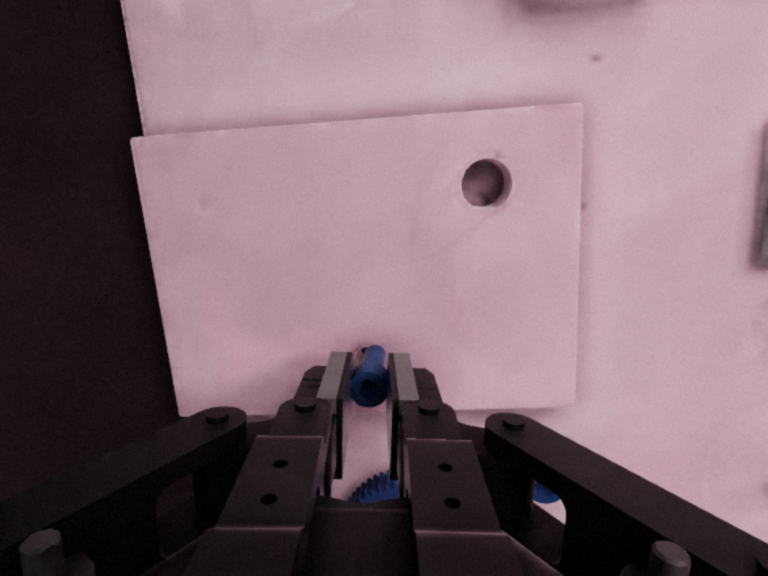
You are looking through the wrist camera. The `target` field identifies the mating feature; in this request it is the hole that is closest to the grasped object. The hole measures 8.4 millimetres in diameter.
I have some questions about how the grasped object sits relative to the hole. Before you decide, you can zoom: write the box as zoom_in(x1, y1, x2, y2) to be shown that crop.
zoom_in(320, 310, 420, 410)
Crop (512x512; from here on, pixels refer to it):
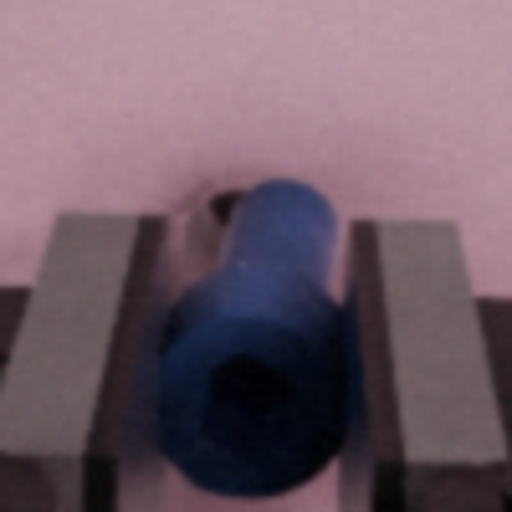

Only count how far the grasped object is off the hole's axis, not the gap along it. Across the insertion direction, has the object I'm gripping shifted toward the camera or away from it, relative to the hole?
It has shifted toward the camera.

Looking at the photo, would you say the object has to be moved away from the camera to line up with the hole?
Yes

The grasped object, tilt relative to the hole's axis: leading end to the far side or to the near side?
Near side

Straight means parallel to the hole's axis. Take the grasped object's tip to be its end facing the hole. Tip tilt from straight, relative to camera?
2° toward the camera.
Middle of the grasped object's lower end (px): (284, 228)
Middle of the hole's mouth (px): (241, 249)
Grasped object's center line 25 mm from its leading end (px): (249, 397)
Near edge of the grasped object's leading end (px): (297, 178)
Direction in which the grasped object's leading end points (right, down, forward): [0.07, -0.27, 0.96]
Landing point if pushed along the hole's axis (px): (286, 222)
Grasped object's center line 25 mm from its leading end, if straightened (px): (247, 381)
